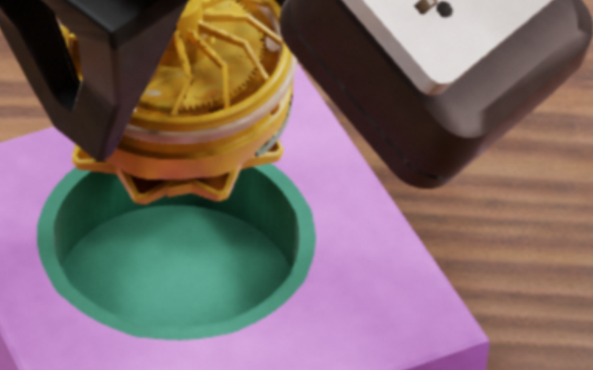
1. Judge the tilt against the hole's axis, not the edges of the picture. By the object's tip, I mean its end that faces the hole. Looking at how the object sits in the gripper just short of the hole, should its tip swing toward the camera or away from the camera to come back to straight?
Its tip should swing 3° toward the camera.

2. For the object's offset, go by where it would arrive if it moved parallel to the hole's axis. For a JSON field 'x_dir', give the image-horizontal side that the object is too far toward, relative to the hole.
left
